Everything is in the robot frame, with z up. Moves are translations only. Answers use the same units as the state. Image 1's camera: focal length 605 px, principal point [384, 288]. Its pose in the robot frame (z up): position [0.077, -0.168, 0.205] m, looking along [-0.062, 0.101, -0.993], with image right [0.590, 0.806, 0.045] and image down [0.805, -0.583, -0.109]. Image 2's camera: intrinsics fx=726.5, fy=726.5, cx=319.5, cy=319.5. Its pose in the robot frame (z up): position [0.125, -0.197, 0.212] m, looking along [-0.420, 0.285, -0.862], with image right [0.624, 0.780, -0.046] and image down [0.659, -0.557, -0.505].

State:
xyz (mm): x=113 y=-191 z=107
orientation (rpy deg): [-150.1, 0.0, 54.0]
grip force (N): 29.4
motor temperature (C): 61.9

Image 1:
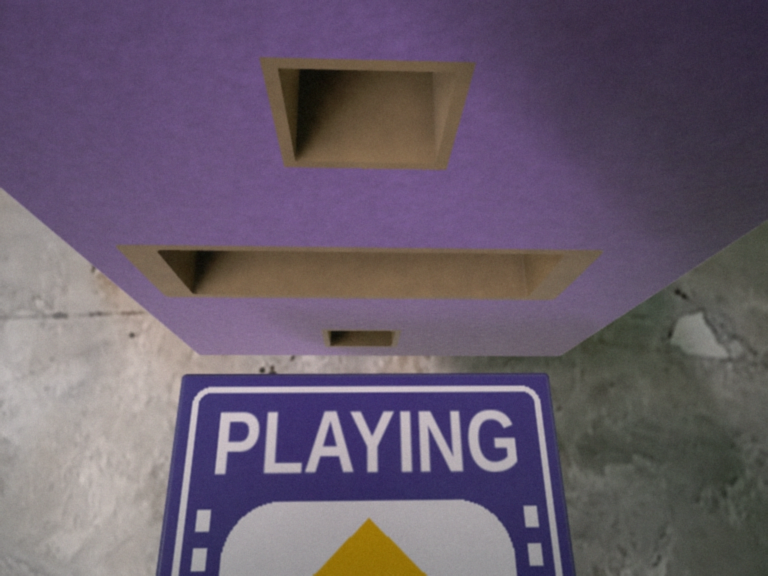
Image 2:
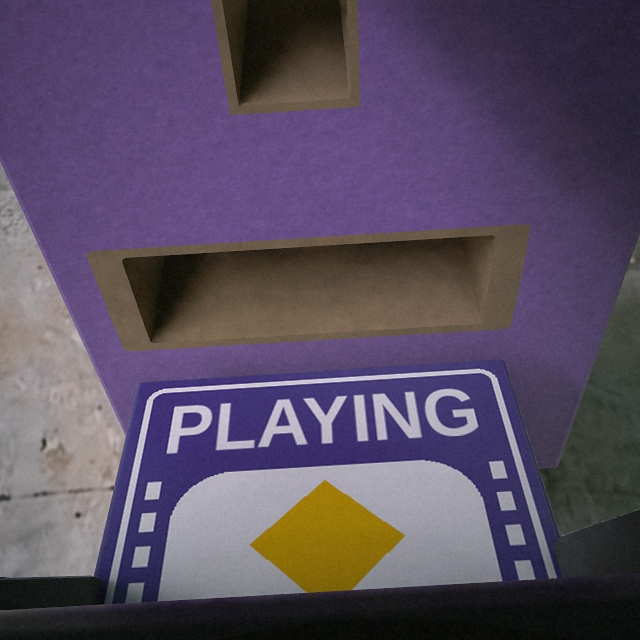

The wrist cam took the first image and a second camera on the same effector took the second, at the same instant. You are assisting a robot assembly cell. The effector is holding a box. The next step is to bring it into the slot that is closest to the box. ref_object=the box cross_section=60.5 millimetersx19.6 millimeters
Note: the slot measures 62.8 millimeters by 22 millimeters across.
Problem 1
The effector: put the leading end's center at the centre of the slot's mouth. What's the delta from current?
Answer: x=-16 y=11 z=7
